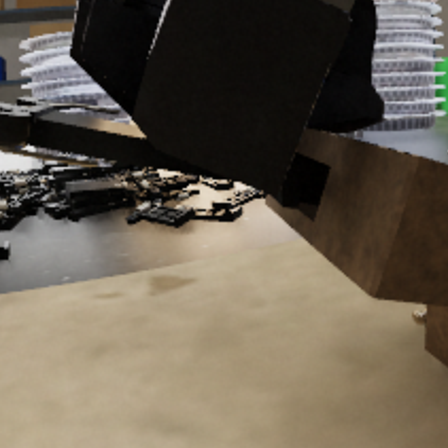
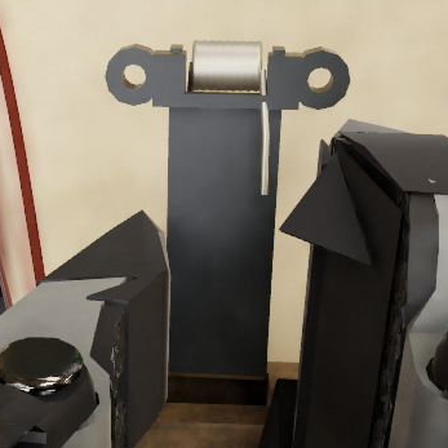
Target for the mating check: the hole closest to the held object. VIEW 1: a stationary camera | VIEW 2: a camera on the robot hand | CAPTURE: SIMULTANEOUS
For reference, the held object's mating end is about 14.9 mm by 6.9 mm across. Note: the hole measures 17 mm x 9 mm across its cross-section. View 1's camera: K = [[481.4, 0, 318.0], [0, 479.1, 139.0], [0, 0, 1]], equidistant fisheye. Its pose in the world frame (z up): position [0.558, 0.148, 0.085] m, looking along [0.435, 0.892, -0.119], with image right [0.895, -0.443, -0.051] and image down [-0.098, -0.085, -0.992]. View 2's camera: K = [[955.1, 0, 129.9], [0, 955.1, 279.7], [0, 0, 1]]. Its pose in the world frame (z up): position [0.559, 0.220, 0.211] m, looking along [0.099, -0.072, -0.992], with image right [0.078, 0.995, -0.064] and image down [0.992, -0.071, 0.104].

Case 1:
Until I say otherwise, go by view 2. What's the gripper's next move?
Tilt the held object's tail end 5° to the near side, pivoting on its leading end. Then push it straight in.
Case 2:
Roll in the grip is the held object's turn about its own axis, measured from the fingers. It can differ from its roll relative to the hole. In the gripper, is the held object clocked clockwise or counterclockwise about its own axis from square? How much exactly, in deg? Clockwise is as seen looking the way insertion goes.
1° clockwise
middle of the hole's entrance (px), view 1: (304, 183)
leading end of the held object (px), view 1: (289, 178)
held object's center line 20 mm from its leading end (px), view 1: (170, 158)
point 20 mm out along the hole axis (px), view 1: (189, 153)
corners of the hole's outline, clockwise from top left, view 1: (295, 151), (331, 166), (314, 222), (281, 197)
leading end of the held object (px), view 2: (215, 372)
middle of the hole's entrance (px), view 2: (213, 387)
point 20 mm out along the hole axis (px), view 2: (216, 268)
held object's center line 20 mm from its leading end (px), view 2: (219, 247)
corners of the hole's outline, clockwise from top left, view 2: (158, 369), (268, 373), (271, 405), (155, 402)
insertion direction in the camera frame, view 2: [0.02, 0.89, 0.45]
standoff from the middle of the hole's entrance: 2.7 mm
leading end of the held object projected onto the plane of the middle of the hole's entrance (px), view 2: (214, 388)
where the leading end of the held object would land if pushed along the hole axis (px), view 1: (303, 182)
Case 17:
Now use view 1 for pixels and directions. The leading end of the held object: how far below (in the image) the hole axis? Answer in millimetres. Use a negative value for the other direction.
-0.2
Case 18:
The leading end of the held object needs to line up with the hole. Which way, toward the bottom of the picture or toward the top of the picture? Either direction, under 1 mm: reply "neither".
neither
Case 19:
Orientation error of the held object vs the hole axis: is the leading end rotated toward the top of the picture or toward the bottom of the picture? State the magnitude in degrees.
5° up
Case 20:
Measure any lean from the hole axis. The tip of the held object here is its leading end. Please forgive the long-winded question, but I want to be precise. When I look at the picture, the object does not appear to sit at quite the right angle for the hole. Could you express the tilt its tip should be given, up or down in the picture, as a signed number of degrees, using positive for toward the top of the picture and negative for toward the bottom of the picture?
-5°
